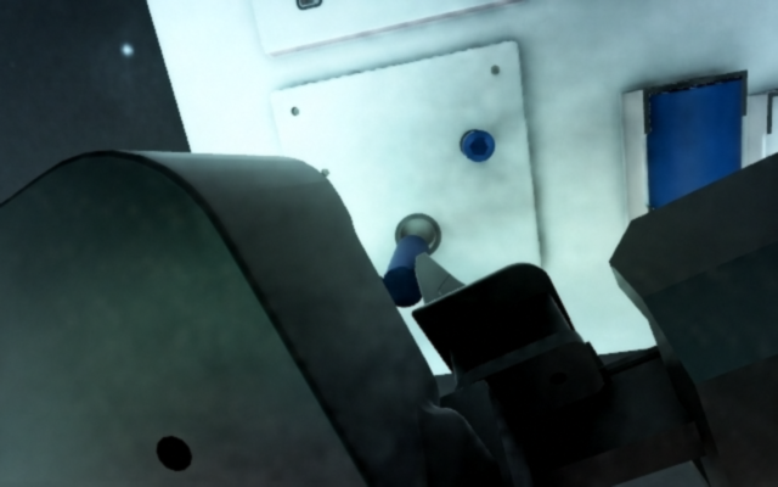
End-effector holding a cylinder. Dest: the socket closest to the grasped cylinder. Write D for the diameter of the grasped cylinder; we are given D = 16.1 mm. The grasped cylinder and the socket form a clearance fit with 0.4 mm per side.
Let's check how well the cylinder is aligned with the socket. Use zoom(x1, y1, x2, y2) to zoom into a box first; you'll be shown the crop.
zoom(340, 170, 470, 300)
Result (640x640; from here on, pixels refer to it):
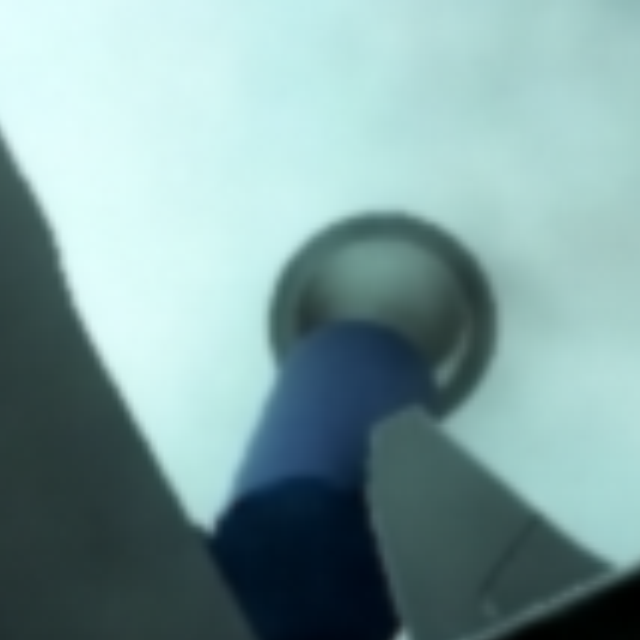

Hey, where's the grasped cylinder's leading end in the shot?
x=355, y=400

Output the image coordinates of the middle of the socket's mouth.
x=382, y=325

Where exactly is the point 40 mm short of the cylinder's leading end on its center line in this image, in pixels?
x=319, y=540

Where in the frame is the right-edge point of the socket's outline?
x=471, y=327

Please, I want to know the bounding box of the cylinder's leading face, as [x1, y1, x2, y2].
[273, 318, 439, 480]

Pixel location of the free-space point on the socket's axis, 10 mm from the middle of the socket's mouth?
x=381, y=352

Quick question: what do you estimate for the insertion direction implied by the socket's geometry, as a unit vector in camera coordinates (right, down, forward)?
[0.07, -0.26, 0.96]

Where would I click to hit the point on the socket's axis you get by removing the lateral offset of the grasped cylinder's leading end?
x=381, y=333

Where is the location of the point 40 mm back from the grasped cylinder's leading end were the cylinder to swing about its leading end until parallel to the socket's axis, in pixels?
x=346, y=542

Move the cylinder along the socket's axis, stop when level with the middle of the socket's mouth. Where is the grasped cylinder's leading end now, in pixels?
x=356, y=391

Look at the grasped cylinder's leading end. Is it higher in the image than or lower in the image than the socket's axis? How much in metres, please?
lower, 0.0066 m

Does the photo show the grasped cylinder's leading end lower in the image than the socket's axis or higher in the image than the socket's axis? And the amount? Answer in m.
lower, 0.0066 m

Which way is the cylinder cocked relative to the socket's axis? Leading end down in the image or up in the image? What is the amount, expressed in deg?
0°

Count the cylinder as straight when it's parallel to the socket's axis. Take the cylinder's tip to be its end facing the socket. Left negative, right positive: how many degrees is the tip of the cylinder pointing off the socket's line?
3°

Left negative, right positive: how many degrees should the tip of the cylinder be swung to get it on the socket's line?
-3°
